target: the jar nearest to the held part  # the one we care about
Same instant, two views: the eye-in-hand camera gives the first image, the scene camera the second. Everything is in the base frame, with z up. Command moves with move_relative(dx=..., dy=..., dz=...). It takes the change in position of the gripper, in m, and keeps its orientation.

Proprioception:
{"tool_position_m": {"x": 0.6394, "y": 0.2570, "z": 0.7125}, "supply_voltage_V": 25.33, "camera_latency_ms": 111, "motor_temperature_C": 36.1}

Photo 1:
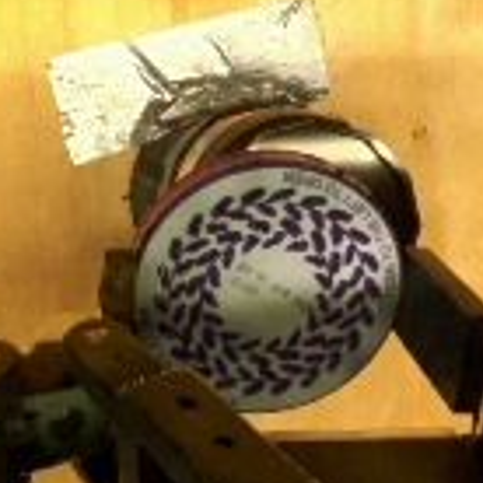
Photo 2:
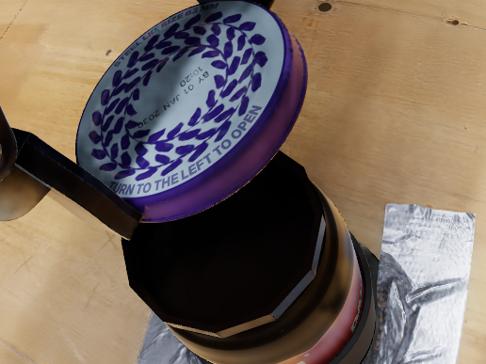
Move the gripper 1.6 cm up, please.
move_relative(dx=0.0000, dy=0.0000, dz=0.0160)
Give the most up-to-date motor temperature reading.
36.1 C
